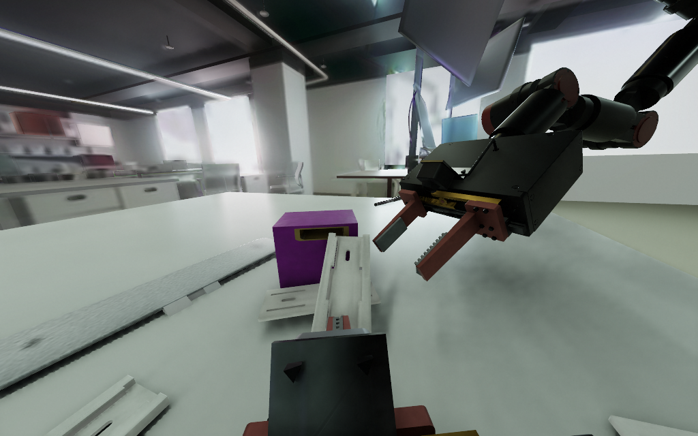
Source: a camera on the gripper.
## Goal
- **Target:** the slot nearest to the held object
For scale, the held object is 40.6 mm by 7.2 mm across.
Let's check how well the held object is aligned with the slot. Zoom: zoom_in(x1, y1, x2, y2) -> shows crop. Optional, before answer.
zoom_in(240, 190, 410, 360)
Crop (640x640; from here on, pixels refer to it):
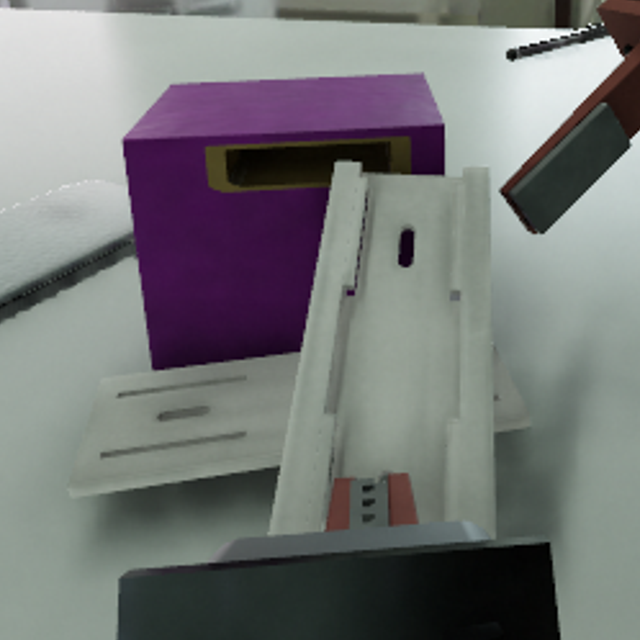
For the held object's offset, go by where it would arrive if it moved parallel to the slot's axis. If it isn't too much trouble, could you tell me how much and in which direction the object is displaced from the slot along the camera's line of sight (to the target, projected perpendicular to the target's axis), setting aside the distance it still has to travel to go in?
2 mm away from the camera
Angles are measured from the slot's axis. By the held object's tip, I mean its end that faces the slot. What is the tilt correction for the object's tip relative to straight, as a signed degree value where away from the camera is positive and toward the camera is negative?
+27°
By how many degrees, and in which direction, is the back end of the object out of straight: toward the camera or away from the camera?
27°, away from the camera
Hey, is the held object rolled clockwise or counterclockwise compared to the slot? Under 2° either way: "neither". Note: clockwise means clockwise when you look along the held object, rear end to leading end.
neither
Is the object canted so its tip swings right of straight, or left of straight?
Right
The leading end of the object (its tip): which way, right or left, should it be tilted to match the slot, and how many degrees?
Left, 8°
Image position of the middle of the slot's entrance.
x=309, y=164
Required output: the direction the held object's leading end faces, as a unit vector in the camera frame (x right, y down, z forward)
[0.06, -0.68, 0.73]
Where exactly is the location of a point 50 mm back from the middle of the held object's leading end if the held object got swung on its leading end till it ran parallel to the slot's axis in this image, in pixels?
x=431, y=256
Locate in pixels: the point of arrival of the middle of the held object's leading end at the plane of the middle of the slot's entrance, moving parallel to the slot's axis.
x=410, y=165
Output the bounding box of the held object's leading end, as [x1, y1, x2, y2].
[335, 160, 489, 182]
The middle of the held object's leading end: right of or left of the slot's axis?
right
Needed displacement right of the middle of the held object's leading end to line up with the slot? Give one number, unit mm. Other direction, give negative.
-27
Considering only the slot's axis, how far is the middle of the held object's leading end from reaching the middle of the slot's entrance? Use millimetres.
5 mm
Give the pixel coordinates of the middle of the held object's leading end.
x=412, y=171
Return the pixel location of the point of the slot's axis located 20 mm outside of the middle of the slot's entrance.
x=305, y=192
